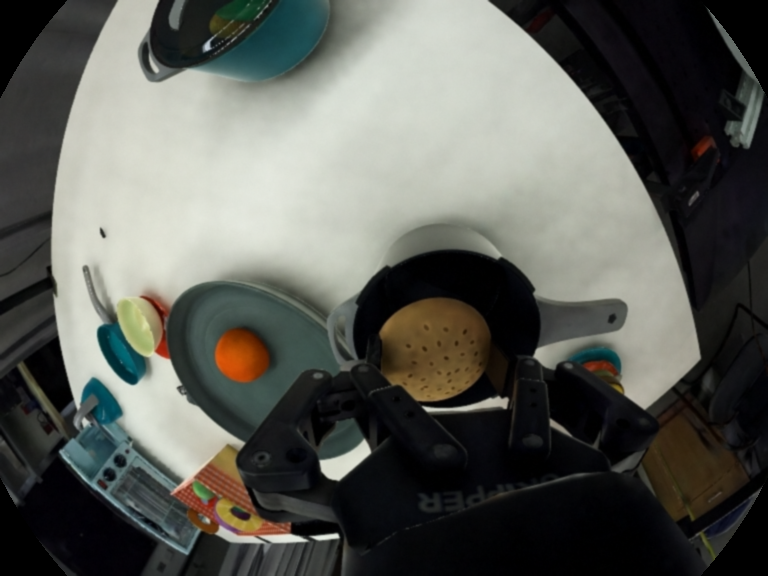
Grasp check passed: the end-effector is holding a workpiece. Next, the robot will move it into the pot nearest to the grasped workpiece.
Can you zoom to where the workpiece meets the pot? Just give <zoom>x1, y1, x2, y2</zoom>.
<zoom>230, 30, 650, 450</zoom>
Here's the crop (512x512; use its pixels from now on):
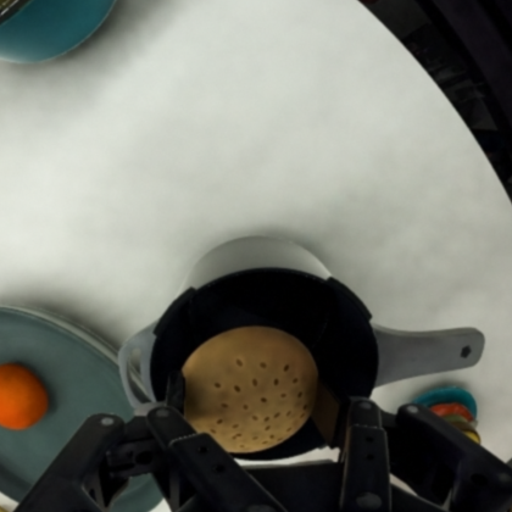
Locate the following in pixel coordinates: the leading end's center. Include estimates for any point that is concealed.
[247, 388]
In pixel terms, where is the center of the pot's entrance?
[266, 381]
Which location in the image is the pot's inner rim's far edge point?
[268, 459]
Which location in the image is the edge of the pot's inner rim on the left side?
[154, 387]
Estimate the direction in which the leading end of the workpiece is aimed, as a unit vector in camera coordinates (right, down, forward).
[0.03, -0.42, 0.91]
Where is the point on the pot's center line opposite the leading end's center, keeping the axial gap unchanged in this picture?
[266, 386]
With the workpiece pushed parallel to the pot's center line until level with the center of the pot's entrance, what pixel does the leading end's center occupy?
[247, 383]
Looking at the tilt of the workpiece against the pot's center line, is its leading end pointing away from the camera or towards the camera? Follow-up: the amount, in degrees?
Towards, 1 degree
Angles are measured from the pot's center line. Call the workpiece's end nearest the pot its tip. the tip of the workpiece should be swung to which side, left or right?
right
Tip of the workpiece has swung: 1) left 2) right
1
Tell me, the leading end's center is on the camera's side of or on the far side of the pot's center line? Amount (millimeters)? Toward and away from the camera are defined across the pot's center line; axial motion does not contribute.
Far side, 0.7 mm
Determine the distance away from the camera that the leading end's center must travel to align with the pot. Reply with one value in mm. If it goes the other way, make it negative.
-0.7
